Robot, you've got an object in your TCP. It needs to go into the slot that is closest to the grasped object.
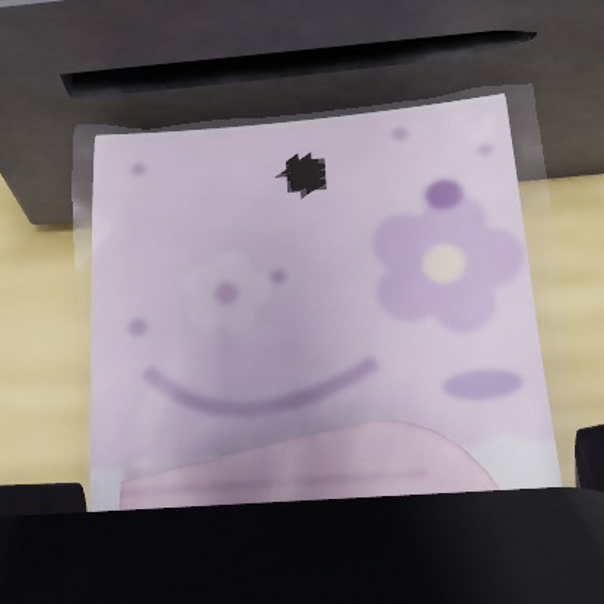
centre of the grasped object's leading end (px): x=300, y=106
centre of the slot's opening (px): x=295, y=63
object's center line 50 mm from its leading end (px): x=327, y=447

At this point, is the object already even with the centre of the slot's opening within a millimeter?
no
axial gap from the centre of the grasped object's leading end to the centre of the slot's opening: 4 mm
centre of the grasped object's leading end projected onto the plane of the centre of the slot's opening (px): x=298, y=85
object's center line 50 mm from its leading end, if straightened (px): x=324, y=445

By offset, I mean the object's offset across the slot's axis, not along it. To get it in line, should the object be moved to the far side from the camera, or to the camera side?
To the camera side, 5 mm.

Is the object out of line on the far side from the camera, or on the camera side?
On the far side from the camera, 5 mm.

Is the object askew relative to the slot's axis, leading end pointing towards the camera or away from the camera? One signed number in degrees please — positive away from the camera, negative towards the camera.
-1
